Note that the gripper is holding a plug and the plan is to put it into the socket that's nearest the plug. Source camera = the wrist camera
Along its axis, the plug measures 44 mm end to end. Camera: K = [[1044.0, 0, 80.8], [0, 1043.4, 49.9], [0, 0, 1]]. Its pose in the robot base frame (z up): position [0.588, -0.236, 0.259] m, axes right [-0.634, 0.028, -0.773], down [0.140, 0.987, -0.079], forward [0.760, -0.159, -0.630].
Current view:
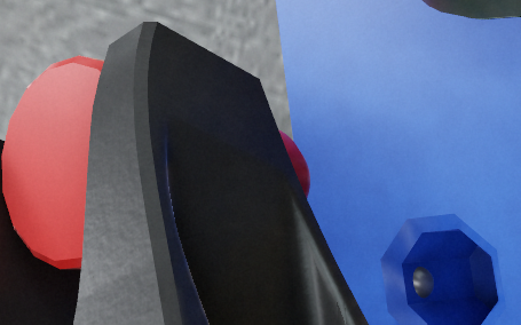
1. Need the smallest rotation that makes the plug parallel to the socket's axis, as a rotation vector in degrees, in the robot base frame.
[-3, 4, 0]
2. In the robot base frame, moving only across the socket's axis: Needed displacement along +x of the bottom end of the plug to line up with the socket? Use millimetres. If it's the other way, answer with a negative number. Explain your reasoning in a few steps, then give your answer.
Move down in the image ≈ 17.1 mm, along [-0.04, 1.00, 0.00]
Move farther from the camera ≈ -3.5 mm, along [1.00, 0.04, 0.00]
x: 17.1 × -0.04 + -3.5 × 1.0 = -4.2 mm
Answer: -4.2
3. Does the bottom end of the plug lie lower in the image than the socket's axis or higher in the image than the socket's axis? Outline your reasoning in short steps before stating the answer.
Leading end at [277, 181], socket at [440, 282]
Gap along the axis ≈ 35.6 mm
Pushed straight in, it lands at [411, 181]
Its miss has a component of 102.2 px up in the image
Scale that way ≈ 5.97 px/mm
Offset = 102.2 / 5.97 = 17.1 mm
Answer: Higher
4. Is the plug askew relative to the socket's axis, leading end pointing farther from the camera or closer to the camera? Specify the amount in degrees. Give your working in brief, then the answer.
If it were straight, the plug would be seen about 40° from end-on
It's seen about 36° from end-on
Its back end leans 40 - 36 = 4° closer to the camera, so its leading end points farther from the camera
Answer: Farther, 4°
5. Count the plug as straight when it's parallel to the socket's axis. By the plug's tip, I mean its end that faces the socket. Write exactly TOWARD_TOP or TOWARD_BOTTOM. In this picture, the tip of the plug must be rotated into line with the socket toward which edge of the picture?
TOWARD_TOP
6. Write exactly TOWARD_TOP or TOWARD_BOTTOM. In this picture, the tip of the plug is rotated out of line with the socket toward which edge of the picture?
TOWARD_BOTTOM
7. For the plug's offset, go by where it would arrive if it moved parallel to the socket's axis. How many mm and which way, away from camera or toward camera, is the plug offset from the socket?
3.5 mm away from the camera.
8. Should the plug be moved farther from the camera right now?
No
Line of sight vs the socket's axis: 32°
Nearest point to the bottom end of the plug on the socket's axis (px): [305, 296]
